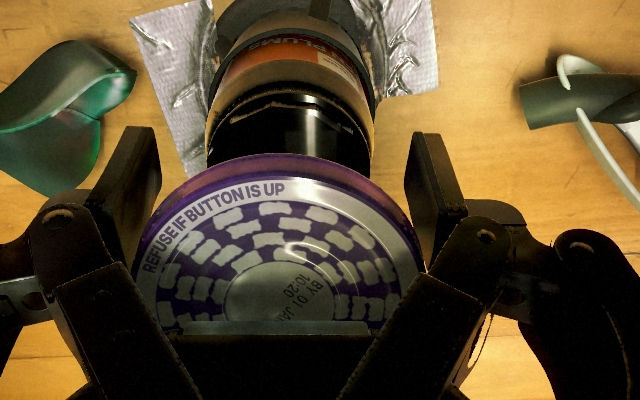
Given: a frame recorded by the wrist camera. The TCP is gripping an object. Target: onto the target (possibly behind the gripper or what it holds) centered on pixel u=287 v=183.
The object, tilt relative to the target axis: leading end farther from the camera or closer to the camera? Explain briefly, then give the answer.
Leading end at (281, 286)
10 mm back along its center line: (280, 313)
If it were straight, that would be at (280, 315)
The difference has a component of 2.4 px closer to the camera
At about 3.51 px/mm, that's 2.4 / 3.51 = 0.7 mm
Its tail end leans asin(0.7 / 10) = 4° that way, so its leading end points farther from the camera
Answer: Farther
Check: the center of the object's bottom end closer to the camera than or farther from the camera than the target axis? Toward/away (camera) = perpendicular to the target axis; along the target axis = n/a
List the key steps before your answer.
Leading end at (281, 286), target at (287, 183)
Gap along the axis ≈ 73.9 mm
Pushed straight on, it lands at (288, 153)
Its miss has a component of 29.3 px closer to the camera
Scale that way ≈ 2.49 px/mm
Offset = 29.3 / 2.49 = 11.8 mm
Answer: Closer
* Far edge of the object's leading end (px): (276, 392)
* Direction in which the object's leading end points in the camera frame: [-0.03, -0.43, 0.90]
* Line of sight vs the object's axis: 35°
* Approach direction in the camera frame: [-0.03, -0.50, 0.87]
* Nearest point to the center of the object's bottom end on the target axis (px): (280, 324)
